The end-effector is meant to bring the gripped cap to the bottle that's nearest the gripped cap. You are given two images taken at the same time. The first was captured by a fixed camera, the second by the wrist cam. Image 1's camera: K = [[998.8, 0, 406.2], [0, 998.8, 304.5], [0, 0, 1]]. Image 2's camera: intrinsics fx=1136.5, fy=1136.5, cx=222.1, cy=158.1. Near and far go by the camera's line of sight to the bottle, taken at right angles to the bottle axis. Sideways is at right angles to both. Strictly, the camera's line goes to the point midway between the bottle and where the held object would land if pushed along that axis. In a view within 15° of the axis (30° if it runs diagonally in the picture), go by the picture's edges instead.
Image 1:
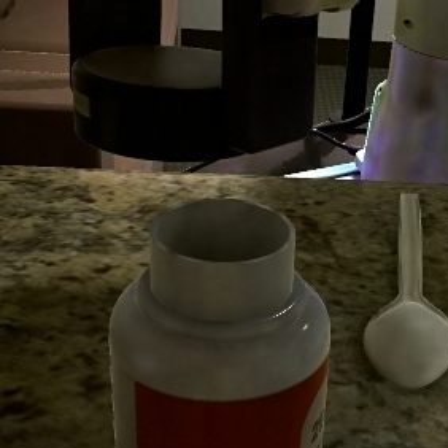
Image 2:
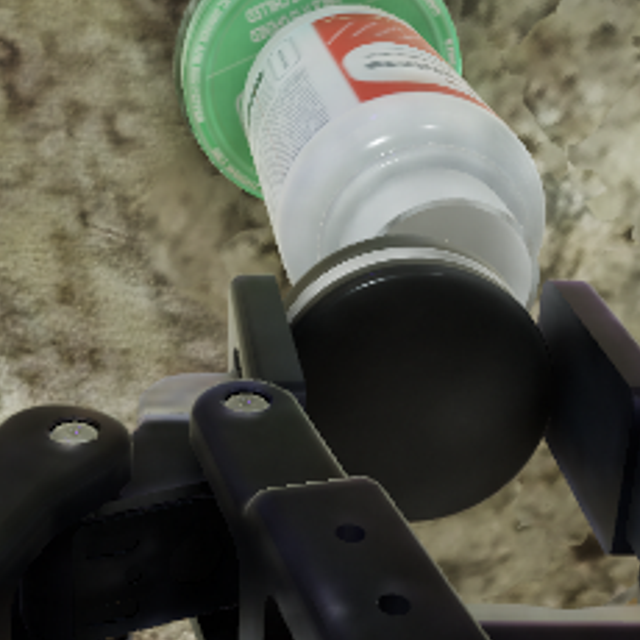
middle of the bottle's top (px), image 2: (446, 285)
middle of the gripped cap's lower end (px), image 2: (396, 357)
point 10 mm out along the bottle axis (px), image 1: (223, 187)
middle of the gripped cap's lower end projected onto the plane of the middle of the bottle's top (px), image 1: (174, 213)
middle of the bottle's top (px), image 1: (223, 229)
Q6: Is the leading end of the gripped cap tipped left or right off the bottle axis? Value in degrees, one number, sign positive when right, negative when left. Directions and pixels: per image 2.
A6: 1
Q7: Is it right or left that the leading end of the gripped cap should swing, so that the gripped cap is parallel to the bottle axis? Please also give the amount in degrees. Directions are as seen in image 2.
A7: left, 1°
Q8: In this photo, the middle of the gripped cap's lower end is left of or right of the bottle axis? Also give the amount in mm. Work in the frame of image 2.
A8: left, 12.0 mm
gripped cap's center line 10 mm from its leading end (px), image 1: (173, 86)
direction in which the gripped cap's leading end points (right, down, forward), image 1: [-0.10, 0.89, 0.44]
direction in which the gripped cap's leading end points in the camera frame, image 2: [-0.02, -0.28, 0.96]
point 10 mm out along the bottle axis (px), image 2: (462, 314)
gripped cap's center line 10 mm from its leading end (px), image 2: (408, 388)
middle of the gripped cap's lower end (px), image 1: (173, 132)
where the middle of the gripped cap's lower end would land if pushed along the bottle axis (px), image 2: (371, 298)
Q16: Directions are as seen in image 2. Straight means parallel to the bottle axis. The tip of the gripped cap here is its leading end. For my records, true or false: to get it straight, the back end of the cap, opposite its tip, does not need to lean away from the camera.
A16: False
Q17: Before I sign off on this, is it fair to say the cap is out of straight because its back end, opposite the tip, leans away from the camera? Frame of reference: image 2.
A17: No
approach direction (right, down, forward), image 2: [-0.08, -0.35, 0.93]
